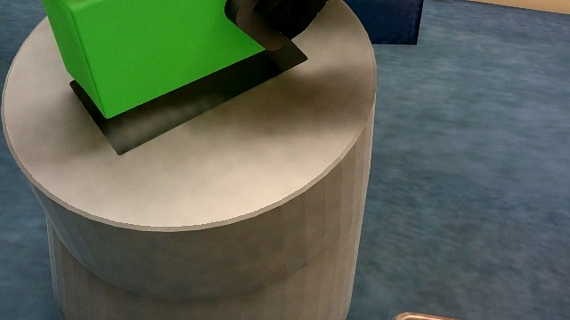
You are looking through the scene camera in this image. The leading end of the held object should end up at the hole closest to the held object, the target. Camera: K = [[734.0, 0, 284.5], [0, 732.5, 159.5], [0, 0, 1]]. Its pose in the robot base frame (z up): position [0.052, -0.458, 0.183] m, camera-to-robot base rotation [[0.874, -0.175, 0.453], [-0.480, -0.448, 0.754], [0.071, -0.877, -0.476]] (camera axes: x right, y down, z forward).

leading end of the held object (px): (179, 55)
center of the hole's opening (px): (189, 70)
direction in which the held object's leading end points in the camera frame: [0.09, 0.73, 0.68]
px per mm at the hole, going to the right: 3.2
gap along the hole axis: 6.1 mm
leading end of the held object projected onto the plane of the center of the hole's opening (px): (182, 69)

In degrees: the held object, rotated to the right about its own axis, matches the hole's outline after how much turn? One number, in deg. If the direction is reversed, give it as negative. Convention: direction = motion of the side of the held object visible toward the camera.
0

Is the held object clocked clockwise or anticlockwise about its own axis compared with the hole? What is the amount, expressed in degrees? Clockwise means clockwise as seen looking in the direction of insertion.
0 degrees

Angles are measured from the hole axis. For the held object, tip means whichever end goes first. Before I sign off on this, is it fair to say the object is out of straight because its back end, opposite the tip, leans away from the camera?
Yes

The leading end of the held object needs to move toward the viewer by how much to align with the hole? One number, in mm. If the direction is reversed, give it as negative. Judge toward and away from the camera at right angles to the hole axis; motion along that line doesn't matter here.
1.2

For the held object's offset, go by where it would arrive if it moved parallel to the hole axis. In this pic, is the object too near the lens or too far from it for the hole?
Too far

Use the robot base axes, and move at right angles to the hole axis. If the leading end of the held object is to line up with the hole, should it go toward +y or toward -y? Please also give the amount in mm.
-y, 1.7 mm

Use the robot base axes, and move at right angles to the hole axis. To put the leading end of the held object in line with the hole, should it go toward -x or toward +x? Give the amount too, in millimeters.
+x, 1.6 mm

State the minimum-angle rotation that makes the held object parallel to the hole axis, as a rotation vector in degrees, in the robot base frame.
[10, -3, 2]

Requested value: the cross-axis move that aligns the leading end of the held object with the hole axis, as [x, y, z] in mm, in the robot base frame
[1.6, -1.7, 0.0]

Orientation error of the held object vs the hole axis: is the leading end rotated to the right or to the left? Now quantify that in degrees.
0 degrees
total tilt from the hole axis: 11 degrees
